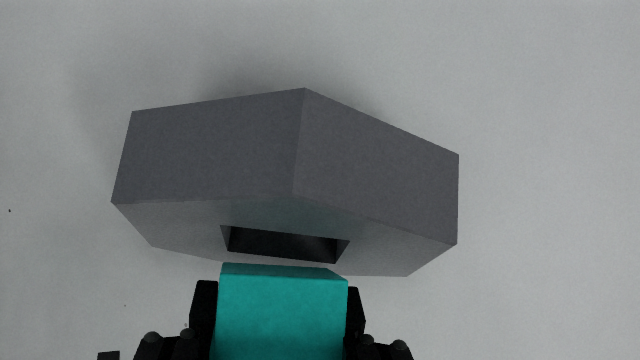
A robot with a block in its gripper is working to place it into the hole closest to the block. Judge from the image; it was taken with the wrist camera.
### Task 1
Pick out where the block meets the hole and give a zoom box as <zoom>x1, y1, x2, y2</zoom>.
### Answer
<zoom>160, 130, 390, 360</zoom>
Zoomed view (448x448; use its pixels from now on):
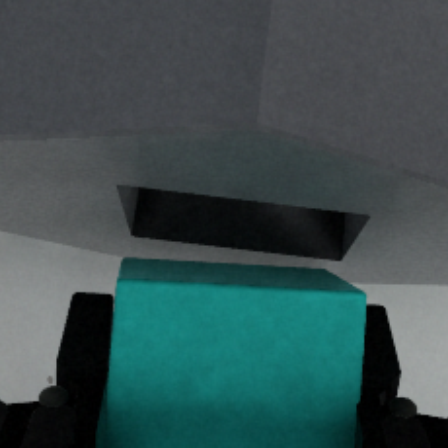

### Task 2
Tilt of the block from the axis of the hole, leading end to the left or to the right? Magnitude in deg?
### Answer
left, 3°

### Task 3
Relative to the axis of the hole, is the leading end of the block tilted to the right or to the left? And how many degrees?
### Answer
left, 3°

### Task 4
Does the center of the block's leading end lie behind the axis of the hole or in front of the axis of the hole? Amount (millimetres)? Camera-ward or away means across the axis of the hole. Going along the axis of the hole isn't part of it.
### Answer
0 mm

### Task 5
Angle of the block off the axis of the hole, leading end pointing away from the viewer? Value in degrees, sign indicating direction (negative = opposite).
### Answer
-15

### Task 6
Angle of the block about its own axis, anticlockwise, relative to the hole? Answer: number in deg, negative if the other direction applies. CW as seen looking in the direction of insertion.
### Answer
-5

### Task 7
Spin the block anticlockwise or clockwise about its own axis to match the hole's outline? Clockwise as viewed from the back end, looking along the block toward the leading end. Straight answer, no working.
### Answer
anticlockwise

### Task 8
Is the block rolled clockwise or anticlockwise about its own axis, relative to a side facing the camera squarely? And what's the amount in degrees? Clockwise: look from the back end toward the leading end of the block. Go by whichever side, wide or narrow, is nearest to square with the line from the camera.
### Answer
clockwise, 5°

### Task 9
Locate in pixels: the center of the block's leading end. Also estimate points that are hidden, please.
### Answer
(234, 272)

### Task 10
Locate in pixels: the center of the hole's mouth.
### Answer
(240, 226)

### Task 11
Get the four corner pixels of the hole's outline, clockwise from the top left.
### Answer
(115, 184), (371, 215), (340, 261), (131, 236)

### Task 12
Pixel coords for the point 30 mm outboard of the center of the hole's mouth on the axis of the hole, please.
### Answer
(218, 400)

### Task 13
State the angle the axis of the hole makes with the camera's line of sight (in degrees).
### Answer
78°

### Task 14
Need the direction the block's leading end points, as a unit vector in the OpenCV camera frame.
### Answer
[0.07, -0.99, 0.07]

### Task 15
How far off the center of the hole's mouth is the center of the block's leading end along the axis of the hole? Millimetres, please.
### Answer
8 mm

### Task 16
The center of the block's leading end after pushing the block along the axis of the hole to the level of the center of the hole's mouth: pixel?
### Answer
(240, 226)

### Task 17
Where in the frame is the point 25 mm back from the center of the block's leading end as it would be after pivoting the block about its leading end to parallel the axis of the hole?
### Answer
(215, 420)
